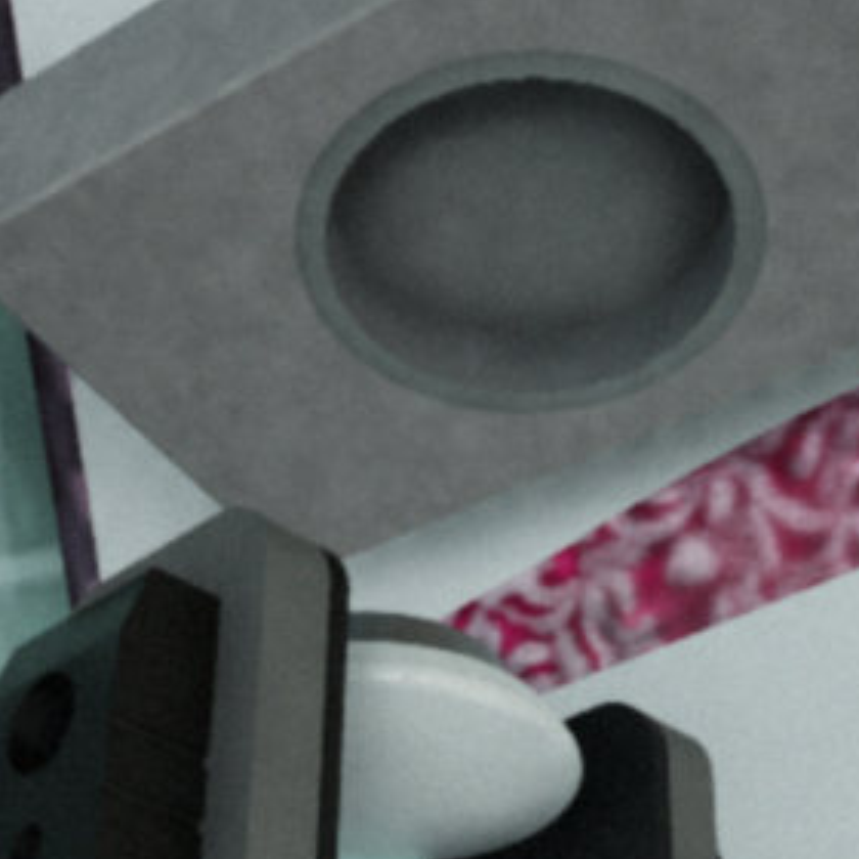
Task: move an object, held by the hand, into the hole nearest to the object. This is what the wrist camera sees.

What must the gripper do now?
Swing the object's back end 8° towards the camera, pivoting on its leading end. Shift the object 10.5 mm right and 10.2 mm towards the camera. Then push it straight in.
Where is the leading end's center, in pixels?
(368, 681)
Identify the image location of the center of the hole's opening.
(528, 248)
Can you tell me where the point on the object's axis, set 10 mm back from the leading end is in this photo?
(364, 811)
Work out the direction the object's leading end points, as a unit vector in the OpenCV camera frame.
[0.02, -0.90, 0.43]
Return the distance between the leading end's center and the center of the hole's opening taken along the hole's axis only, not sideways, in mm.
32.8 mm
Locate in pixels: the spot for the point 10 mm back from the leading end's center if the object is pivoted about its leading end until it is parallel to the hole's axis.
(361, 801)
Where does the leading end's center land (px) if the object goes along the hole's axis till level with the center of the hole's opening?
(387, 344)
